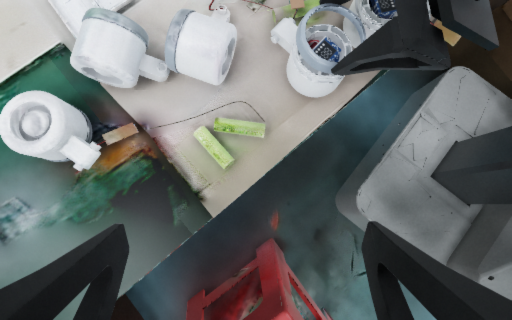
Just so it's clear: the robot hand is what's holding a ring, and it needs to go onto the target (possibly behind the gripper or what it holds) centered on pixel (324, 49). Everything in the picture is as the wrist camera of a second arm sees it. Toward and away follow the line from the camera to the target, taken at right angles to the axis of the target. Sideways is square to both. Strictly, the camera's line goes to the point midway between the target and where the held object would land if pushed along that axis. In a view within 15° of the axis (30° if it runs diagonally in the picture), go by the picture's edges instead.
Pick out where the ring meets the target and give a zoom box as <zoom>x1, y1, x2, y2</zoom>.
<zoom>300, 10, 410, 120</zoom>
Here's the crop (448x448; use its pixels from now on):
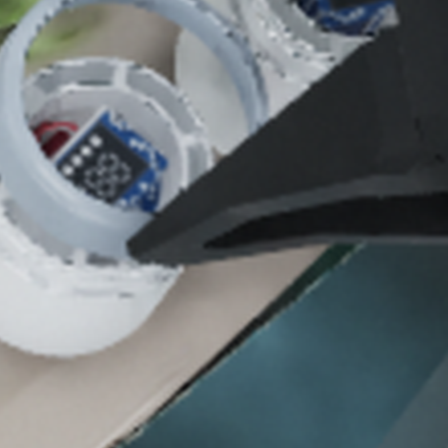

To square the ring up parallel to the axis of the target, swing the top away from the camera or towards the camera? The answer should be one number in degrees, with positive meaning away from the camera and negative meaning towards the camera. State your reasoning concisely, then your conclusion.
If it were straight, the ring would be seen about 32° from end-on
It's seen about 36° from end-on
Its top leans 36 - 32 = 4° away from the camera, so its lower end points towards the camera
So: -4

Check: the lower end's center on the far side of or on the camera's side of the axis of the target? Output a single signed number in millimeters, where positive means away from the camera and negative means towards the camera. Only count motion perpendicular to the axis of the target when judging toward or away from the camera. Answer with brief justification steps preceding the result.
Lower end at (120, 126), target at (101, 162)
Gap along the axis ≈ 15.3 mm
Pushed straight on, it lands at (102, 161)
Its miss has a component of 1.4 px away from the camera
Scale that way ≈ 4.17 px/mm
Offset = 1.4 / 4.17 = 0.3 mm
So: 0.3

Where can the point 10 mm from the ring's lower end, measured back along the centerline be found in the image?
(138, 100)

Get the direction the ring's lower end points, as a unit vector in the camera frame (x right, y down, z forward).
[-0.13, 0.15, 0.98]

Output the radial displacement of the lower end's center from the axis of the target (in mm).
0.4 mm
